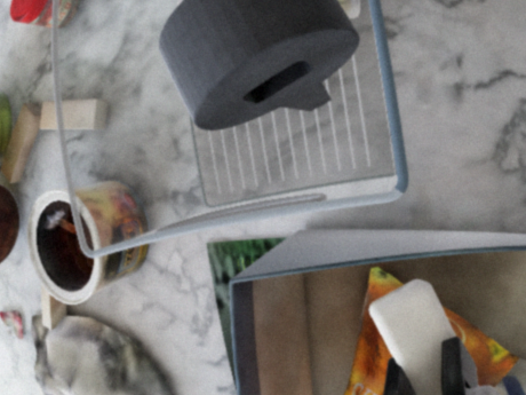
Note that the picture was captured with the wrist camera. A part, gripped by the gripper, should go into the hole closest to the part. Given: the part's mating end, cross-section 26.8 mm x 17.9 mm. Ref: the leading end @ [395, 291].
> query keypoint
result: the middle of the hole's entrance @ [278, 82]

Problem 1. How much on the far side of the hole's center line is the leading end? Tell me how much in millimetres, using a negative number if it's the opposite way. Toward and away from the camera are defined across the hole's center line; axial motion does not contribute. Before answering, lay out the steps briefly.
Leading end at [395, 291], hole at [278, 82]
Gap along the axis ≈ 101.3 mm
Pushed straight in, it lands at [274, 68]
Its miss has a component of 14.4 px nearer to the camera
Scale that way ≈ 0.77 px/mm
Offset = 14.4 / 0.77 = 18.7 mm
Answer: -18.7
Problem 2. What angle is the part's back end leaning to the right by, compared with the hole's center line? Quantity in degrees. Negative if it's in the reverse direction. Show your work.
Leading end at [395, 291]
30 mm back along its center line: [427, 353]
If it were straight, that would be at [427, 351]
The difference has a component of 1.5 px to the left
At about 2.36 px/mm, that's 1.5 / 2.36 = 0.6 mm
Its back end leans asin(0.6 / 30) = 1° that way, so its leading end points to the right
Answer: -1
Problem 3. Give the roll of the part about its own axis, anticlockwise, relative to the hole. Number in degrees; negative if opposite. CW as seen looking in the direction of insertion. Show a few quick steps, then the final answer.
Across its leading end, its midline runs from [369, 306] to [422, 277]
Matched to the hole, that would run from [368, 304] to [423, 278]
So it's rolled about 17° clockwise
Answer: -17
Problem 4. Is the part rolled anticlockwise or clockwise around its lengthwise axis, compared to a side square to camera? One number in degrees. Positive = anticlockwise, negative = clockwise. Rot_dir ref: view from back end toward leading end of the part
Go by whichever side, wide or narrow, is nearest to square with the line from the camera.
-7
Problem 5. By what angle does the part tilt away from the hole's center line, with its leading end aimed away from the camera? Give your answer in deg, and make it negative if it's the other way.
4
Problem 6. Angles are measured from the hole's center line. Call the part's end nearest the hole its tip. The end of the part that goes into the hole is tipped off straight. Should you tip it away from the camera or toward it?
toward
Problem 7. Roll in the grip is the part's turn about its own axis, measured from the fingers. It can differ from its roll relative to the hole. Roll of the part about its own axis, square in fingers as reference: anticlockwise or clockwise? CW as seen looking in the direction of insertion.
clockwise
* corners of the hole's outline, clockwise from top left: [239, 98], [302, 58], [315, 69], [258, 104]
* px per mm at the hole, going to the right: 2.3
